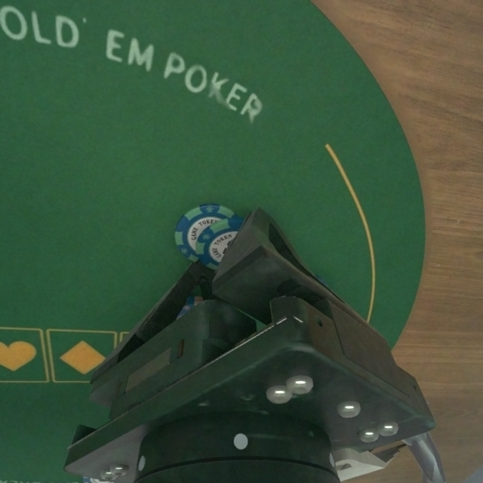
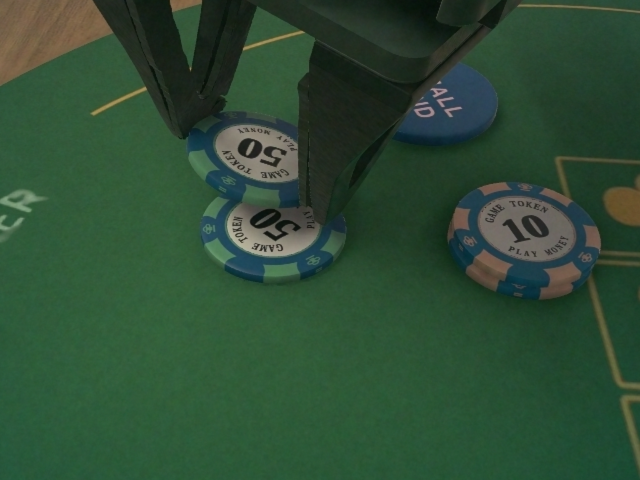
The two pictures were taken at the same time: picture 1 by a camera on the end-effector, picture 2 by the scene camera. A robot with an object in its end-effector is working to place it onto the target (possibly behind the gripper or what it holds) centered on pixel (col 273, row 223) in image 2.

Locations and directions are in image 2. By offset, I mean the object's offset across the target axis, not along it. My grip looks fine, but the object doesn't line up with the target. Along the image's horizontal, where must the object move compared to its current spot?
To the right of it.
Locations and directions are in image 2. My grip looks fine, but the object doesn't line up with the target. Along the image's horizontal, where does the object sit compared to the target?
To the left of it.
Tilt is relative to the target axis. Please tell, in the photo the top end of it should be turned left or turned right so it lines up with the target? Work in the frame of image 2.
left
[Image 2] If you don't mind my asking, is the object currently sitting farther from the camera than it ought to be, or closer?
farther
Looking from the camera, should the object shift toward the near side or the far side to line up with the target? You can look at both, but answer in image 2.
Near side
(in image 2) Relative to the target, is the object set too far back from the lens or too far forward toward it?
Too far back from the lens, 10.9 mm.
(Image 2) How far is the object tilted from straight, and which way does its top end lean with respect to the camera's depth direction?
2 degrees, top end away from the camera
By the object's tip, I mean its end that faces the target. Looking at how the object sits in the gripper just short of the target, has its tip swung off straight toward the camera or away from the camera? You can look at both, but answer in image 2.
Its tip has swung 2° toward the camera.
